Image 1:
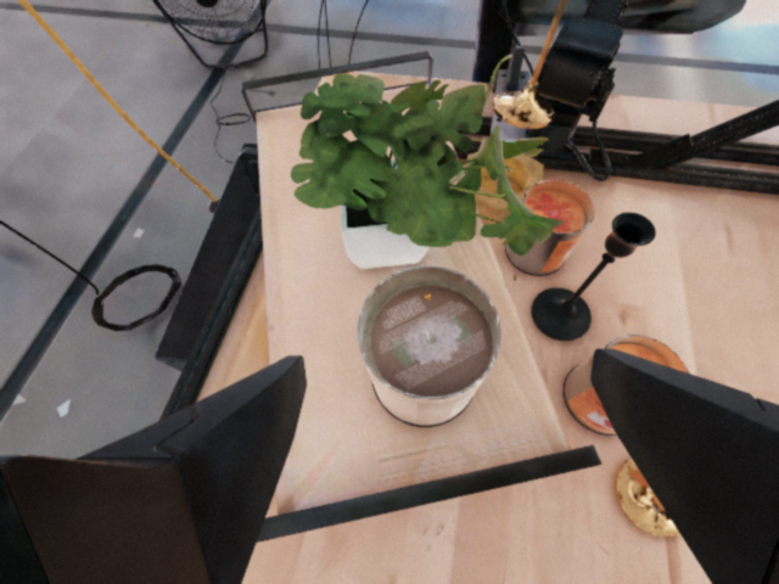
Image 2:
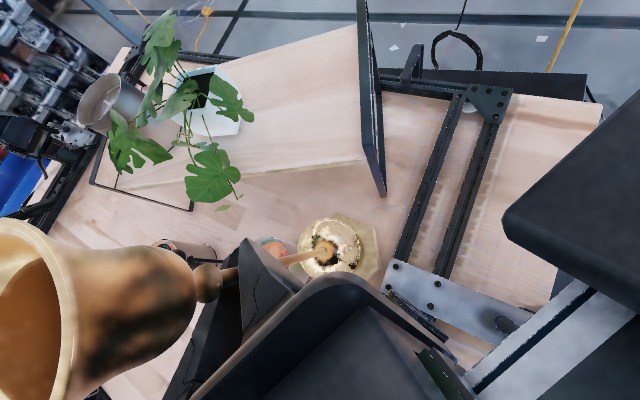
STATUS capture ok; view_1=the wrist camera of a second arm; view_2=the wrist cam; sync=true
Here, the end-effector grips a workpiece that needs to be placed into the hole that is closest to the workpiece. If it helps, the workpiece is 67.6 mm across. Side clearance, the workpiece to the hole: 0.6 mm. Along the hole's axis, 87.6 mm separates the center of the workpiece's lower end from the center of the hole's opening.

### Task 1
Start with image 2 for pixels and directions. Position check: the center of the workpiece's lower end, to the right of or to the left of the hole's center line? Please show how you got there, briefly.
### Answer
Leading end at [328, 249], hole at [339, 251]
Gap along the axis ≈ 87.6 mm
Pushed straight in, it lands at [346, 255]
Its miss has a component of 6.1 px to the right
Scale that way ≈ 0.69 px/mm
Offset = 6.1 / 0.69 = 8.8 mm
Final answer: Right
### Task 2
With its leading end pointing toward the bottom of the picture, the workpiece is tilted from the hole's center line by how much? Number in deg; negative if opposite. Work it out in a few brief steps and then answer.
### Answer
Leading end at [328, 249]
50 mm back along its center line: [318, 252]
If it were straight, that would be at [313, 244]
The difference has a component of 8.1 px toward the bottom of the picture
At about 1.14 px/mm, that's 8.1 / 1.14 = 7.1 mm
Its tail end leans asin(7.1 / 50) = 8° that way, so its leading end points toward the top of the picture
Final answer: -8
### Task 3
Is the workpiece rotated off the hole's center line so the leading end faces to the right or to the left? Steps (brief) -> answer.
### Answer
Leading end at [328, 249]
50 mm back along its center line: [318, 252]
If it were straight, that would be at [313, 244]
The difference has a component of 4.9 px to the right
At about 1.06 px/mm, that's 4.9 / 1.06 = 4.6 mm
Its tail end leans asin(4.6 / 50) = 5° that way, so its leading end points to the left
Final answer: Left
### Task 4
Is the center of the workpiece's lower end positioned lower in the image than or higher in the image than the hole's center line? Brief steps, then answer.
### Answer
Leading end at [328, 249], hole at [339, 251]
Gap along the axis ≈ 87.6 mm
Pushed straight in, it lands at [346, 255]
Its miss has a component of 4.5 px toward the bottom of the picture
Scale that way ≈ 0.72 px/mm
Offset = 4.5 / 0.72 = 6.2 mm
Final answer: Lower
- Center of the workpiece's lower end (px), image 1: [522, 110]
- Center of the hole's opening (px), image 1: [503, 175]
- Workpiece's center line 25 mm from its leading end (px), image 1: [530, 88]
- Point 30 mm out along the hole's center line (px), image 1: [508, 157]
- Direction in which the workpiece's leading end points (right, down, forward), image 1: [-0.07, 0.56, 0.83]
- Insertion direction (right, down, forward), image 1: [0.05, 0.46, 0.89]
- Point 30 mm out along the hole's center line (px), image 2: [334, 249]
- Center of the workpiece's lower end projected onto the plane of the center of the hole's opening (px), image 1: [505, 169]
